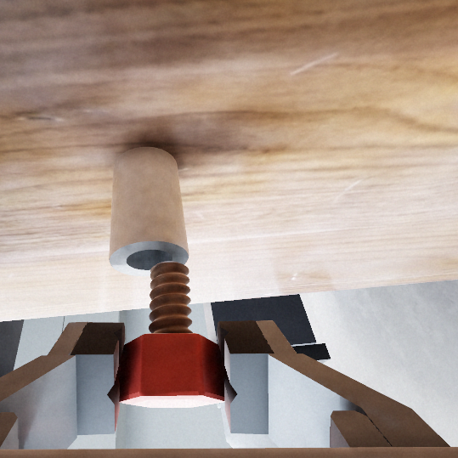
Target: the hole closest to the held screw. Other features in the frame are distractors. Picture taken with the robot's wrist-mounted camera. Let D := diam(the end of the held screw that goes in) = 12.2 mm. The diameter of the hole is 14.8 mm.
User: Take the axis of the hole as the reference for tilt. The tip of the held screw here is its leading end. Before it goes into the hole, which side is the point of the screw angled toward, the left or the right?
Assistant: It's angled toward the right.
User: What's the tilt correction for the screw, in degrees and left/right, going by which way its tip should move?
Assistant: 4.0° left
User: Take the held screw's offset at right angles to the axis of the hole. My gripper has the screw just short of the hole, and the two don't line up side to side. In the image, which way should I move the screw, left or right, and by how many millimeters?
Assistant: Left, 6 mm
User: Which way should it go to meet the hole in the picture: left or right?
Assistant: Left
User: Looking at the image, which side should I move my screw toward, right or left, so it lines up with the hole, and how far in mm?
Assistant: Left, 6 mm
